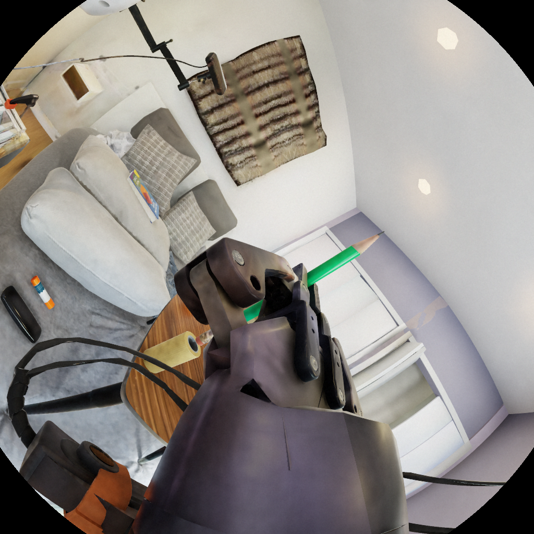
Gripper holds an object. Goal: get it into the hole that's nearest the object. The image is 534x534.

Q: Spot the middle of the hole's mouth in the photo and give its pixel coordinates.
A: (193,343)

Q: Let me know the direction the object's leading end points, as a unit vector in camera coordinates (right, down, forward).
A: [-0.82, 0.53, 0.23]

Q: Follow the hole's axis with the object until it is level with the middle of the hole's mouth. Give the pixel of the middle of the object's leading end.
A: (193,344)

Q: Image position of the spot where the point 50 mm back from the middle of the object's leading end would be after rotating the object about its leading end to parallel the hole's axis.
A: (245,320)

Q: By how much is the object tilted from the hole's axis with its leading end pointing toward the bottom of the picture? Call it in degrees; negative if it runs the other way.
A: 4

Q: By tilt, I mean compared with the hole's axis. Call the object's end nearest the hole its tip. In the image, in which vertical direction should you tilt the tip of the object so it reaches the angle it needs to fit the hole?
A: Up

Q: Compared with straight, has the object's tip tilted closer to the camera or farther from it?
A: Farther from the camera.

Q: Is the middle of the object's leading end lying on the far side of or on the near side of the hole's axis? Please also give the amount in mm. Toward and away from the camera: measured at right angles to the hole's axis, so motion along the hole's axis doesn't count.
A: far side, 0.1 mm

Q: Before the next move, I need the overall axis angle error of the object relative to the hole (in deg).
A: 14 deg
